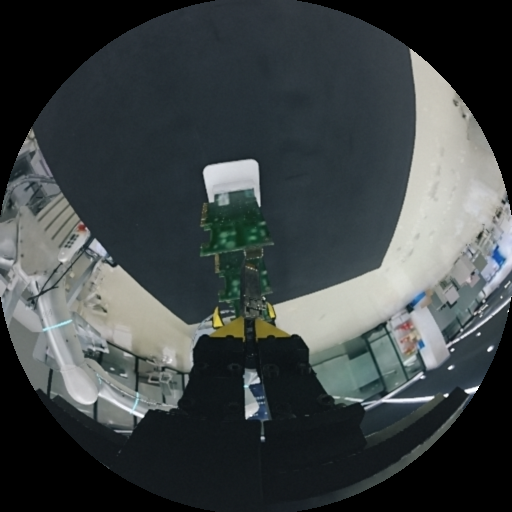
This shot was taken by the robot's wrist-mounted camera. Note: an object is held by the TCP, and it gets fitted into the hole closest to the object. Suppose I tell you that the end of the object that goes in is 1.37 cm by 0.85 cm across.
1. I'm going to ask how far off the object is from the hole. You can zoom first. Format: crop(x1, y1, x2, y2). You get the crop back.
crop(200, 220, 300, 320)
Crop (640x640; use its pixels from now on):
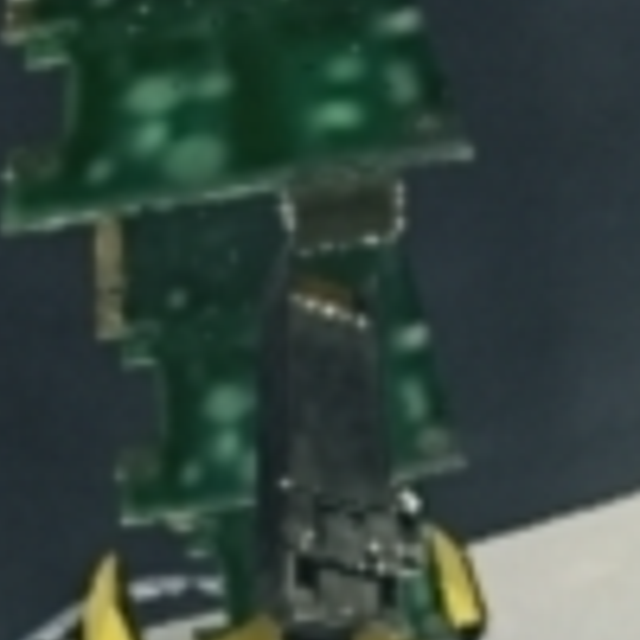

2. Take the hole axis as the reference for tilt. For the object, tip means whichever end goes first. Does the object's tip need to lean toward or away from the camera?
It needs to lean toward the camera.

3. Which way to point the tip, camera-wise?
Toward the camera.

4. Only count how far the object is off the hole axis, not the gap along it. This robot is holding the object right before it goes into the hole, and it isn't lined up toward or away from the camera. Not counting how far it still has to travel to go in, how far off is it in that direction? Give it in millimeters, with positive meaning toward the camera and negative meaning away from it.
-5.1 mm

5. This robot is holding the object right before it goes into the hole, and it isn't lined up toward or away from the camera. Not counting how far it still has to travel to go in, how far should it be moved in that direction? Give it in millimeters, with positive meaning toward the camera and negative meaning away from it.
+5.1 mm

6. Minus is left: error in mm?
-5.2 mm

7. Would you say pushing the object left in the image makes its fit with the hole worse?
Yes

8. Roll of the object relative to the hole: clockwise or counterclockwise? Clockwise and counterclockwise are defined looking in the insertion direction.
Clockwise

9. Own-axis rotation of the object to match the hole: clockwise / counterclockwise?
Counterclockwise

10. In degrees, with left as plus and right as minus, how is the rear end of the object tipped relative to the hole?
+7°

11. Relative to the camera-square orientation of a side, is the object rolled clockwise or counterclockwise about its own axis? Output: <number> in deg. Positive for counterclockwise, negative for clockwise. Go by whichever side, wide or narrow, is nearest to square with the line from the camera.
-26
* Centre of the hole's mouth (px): [345, 217]
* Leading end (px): [318, 276]
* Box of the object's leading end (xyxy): [259, 238, 379, 312]
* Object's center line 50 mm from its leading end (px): [328, 600]
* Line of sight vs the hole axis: 45°
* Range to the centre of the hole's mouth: 15.2 cm
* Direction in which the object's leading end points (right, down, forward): [-0.04, -0.64, 0.77]
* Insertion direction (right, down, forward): [-0.17, -0.69, 0.70]
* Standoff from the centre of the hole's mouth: 0.0048 m
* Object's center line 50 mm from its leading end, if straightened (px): [388, 613]
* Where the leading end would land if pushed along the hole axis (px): [313, 251]
